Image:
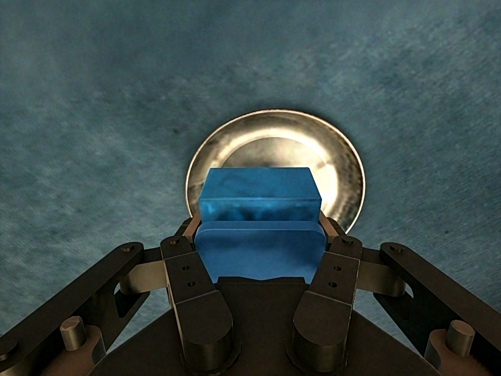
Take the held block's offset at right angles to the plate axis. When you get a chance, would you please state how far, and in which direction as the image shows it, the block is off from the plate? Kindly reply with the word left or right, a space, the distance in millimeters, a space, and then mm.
left 10.7 mm
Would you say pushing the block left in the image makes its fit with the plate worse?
Yes
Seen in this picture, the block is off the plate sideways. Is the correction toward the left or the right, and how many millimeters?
Toward the right, 10.7 mm
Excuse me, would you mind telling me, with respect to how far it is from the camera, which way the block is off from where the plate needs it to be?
Too near the camera
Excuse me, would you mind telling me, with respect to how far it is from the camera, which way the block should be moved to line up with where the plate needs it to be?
Farther from the camera
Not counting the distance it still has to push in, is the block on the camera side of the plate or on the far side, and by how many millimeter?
On the camera side, 7.1 mm.
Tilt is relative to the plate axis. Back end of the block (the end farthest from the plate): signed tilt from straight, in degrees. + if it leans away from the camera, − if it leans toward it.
4°
